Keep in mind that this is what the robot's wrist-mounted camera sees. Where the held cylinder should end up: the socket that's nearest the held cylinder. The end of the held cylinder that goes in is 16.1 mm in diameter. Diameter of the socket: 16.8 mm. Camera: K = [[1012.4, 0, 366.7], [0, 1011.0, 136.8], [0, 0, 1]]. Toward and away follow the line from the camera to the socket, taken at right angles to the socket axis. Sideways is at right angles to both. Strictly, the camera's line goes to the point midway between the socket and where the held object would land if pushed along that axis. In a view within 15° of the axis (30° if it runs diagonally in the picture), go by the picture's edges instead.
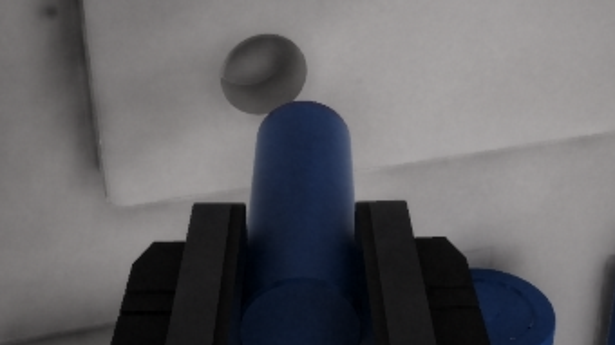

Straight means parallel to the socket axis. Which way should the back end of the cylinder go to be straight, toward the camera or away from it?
Away from the camera, by 7°.

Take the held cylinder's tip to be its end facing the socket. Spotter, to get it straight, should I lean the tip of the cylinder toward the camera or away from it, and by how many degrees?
Toward the camera, 7°

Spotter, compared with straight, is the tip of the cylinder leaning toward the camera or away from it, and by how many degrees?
Away from the camera, 7°

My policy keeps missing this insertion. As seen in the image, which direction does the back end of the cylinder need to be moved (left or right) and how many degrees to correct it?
Right, 13 degrees

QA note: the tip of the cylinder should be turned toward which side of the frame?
Left
